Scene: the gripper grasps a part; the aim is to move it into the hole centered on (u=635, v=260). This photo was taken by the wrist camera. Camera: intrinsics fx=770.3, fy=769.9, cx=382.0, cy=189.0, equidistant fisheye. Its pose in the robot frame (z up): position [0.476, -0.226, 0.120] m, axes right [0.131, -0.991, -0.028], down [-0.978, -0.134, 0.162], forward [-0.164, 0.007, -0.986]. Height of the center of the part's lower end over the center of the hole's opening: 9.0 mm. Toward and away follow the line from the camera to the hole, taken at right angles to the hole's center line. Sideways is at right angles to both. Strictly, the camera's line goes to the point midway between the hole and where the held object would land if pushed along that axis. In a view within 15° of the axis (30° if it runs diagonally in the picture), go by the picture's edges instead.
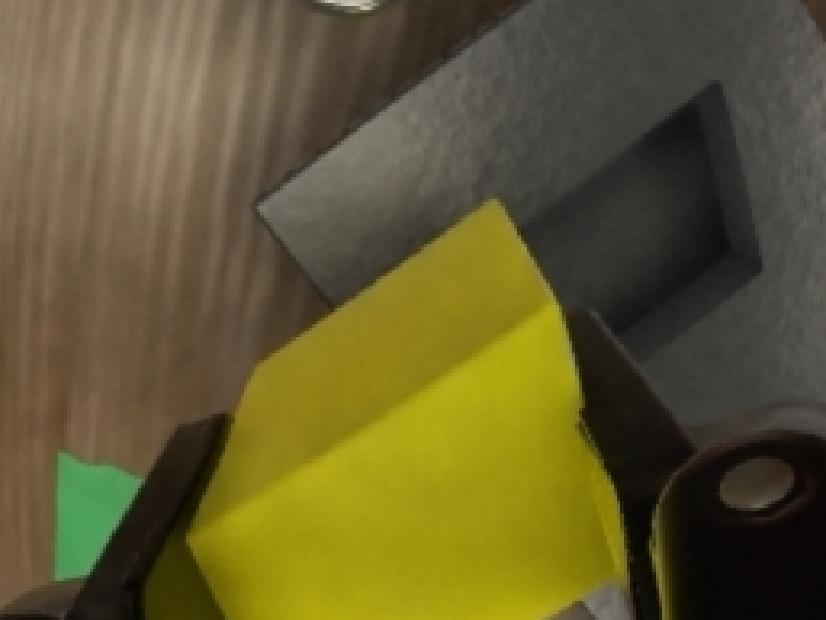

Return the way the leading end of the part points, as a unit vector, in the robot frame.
[0.02, 0.00, -1.00]

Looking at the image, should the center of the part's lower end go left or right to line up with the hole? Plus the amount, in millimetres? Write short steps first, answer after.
Leading end at (404, 379), hole at (635, 260)
Gap along the axis ≈ 9.0 mm
Pushed straight in, it lands at (404, 354)
Its miss has a component of 251.8 px left
Scale that way ≈ 7.01 px/mm
Offset = 251.8 / 7.01 = 35.9 mm
Final answer: right, 35.9 mm

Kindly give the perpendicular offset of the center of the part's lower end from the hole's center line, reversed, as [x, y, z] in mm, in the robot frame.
[18.2, -31.0, 0.0]

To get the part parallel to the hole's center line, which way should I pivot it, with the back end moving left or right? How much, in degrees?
right, 1°

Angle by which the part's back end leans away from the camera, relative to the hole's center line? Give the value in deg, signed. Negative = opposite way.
1

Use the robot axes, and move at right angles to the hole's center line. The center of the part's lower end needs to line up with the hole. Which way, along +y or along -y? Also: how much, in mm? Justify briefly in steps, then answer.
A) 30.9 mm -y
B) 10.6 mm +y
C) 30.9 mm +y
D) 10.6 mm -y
Move right ≈ 35.9 mm, along [0.55, -0.83, 0.00]
Move farther from the camera ≈ 2.0 mm, along [-0.83, -0.55, 0.00]
y: 35.9 × -0.83 + 2.0 × -0.55 = -30.9 mm
Final answer: A
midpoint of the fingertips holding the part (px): (405, 444)
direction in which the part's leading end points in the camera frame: [0.03, -0.19, 0.98]
